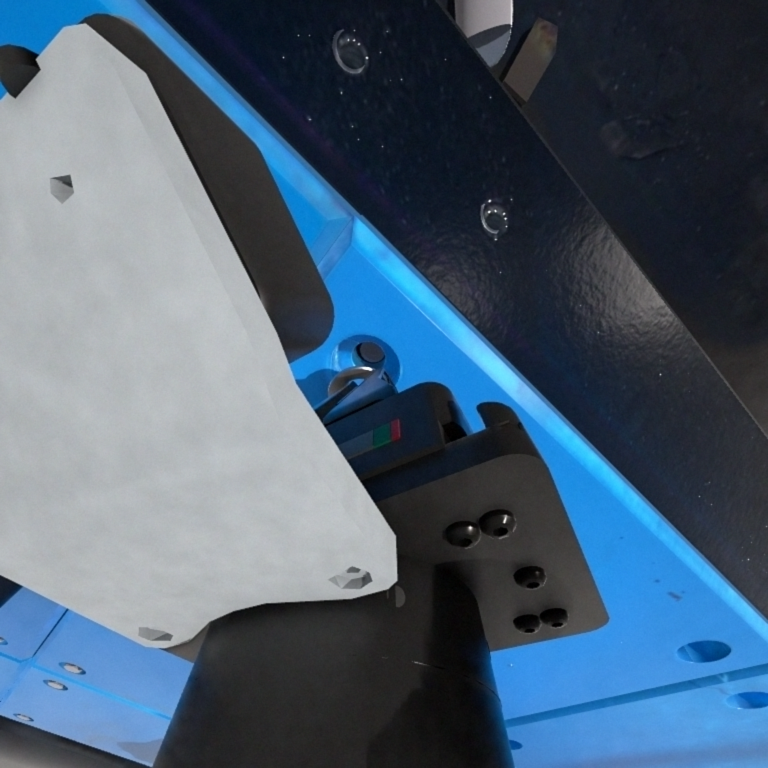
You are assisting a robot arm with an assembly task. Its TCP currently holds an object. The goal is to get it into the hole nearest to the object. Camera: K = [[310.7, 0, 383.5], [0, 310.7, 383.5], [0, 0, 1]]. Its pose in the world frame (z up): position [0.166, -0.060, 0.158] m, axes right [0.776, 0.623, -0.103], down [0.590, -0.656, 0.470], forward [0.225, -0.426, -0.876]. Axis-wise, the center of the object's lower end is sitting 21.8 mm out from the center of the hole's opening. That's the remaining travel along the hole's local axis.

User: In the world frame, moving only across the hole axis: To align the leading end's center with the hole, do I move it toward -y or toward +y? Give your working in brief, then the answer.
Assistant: Move to the right ≈ -0.9 mm, along [0.94, 0.33, 0.00]
Move away from the viewer ≈ -1.9 mm, along [0.33, -0.94, 0.00]
y: -0.9 × 0.33 + -1.9 × -0.94 = 1.5 mm
=> +y
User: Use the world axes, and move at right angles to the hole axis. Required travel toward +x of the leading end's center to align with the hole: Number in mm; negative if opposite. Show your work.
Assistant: Move to the right ≈ -0.9 mm, along [0.94, 0.33, 0.00]
Move away from the viewer ≈ -1.9 mm, along [0.33, -0.94, 0.00]
x: -0.9 × 0.94 + -1.9 × 0.33 = -1.5 mm
=> -1.5
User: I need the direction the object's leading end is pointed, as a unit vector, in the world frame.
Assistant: [-0.28, -0.09, -0.96]
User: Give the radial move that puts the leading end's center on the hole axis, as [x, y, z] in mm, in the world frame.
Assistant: [-1.4, 1.5, 0.0]
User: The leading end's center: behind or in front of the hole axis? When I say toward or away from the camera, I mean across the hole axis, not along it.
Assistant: behind
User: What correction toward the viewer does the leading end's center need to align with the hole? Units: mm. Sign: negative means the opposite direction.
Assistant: 1.9
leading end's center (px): [358, 390]
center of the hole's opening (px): [364, 368]
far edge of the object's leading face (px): [349, 413]
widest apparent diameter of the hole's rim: 71 px
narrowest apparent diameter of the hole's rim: 63 px
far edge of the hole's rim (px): [354, 396]
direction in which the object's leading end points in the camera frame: [-0.17, -0.55, 0.81]
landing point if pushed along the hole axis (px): [364, 371]
